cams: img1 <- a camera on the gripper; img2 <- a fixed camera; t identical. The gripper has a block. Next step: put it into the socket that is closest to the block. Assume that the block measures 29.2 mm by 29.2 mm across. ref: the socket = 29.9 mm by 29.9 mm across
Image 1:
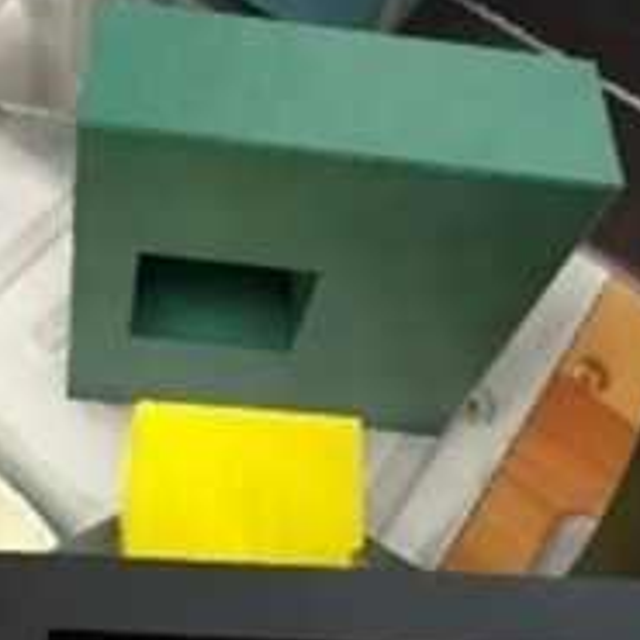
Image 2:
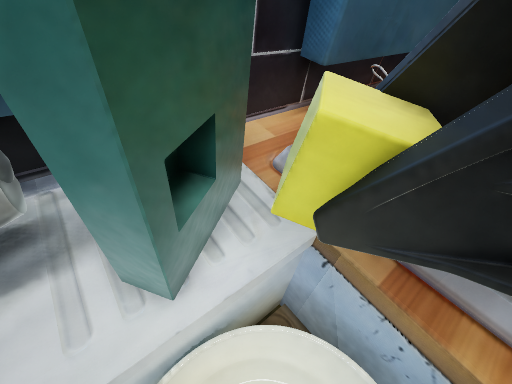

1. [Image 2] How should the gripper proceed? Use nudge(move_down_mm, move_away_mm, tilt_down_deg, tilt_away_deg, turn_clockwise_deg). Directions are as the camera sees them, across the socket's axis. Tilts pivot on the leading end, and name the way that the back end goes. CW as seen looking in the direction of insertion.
nudge(16.8, 10.6, -6, -6, -1)

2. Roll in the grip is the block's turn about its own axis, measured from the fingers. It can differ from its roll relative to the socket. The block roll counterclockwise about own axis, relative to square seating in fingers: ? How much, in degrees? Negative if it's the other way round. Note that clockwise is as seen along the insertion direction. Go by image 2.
-7.1
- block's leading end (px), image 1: [234, 435]
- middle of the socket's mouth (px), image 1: [219, 305]
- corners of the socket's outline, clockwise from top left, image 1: [138, 251], [321, 272], [290, 353], [127, 335]
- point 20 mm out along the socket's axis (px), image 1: [211, 420]
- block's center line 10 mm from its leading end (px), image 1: [230, 513]
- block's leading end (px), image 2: [297, 140]
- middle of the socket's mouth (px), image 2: [197, 172]
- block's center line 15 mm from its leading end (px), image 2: [351, 161]
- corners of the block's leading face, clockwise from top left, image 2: [325, 69], [318, 109], [269, 213], [287, 156]
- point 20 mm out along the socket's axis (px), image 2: [253, 188]
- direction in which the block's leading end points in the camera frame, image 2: [-0.93, -0.36, 0.02]
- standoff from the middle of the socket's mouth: 30 mm
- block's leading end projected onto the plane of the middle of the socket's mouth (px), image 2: [194, 114]
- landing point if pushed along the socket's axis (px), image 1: [243, 247]
